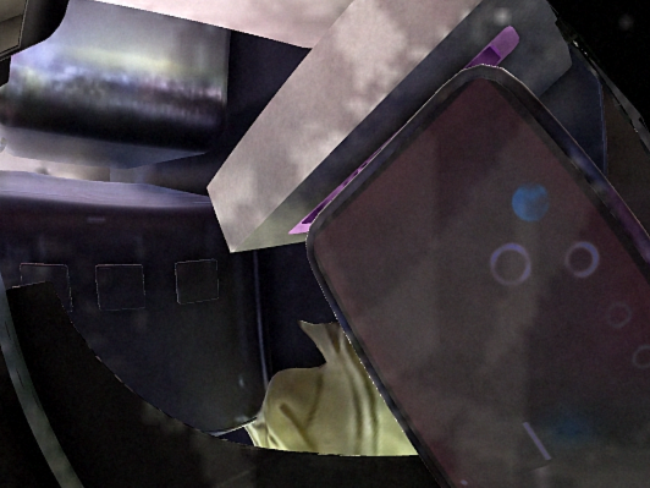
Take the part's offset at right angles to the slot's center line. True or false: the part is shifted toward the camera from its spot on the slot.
True

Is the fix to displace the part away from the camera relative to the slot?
Yes

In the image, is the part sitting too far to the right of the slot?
No

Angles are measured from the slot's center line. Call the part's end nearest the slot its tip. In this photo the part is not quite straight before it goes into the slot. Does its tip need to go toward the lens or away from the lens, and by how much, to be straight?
Toward the lens, 4°

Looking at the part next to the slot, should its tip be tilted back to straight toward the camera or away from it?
Its tip should be tilted back toward the camera.

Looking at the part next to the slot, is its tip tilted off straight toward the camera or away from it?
Its tip is tilted off away from the camera.
